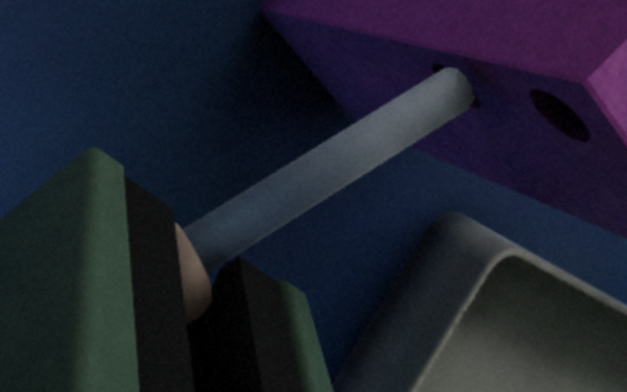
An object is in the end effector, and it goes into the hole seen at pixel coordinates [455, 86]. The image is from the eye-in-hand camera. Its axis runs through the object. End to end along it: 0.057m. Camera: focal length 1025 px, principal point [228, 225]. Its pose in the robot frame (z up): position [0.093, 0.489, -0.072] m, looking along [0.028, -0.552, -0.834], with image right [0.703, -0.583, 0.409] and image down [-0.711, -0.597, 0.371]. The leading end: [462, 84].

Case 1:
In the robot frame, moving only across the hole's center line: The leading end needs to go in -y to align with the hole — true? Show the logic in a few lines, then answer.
Move right ≈ -0.5 mm, along [0.00, -0.80, 0.60]
Move away from the camera ≈ 9.1 mm, along [0.00, -0.60, -0.80]
y: -0.5 × -0.8 + 9.1 × -0.6 = -5.1 mm
Answer: Yes
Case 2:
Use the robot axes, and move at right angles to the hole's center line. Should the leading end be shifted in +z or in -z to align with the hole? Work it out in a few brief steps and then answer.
Move right ≈ -0.5 mm, along [0.00, -0.80, 0.60]
Move away from the camera ≈ 9.1 mm, along [0.00, -0.60, -0.80]
z: -0.5 × 0.6 + 9.1 × -0.8 = -7.6 mm
Answer: -z
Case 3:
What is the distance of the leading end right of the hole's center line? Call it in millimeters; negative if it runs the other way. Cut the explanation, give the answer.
0.5
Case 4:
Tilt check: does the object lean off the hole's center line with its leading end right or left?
Right
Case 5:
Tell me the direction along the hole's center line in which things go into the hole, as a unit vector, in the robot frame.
[1.00, 0.00, 0.00]
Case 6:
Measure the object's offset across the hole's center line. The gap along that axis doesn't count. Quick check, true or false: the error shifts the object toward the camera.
True
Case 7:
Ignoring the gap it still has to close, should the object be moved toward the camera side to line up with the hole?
No
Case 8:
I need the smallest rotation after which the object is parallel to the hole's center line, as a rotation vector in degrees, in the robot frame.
[0, 1, 16]
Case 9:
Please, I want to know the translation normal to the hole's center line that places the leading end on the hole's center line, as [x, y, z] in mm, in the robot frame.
[0.0, -5.1, -7.6]
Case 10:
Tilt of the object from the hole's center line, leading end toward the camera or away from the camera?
Away
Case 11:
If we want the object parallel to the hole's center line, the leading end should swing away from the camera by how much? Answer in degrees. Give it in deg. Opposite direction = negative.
-9
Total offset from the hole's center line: 9.1 mm
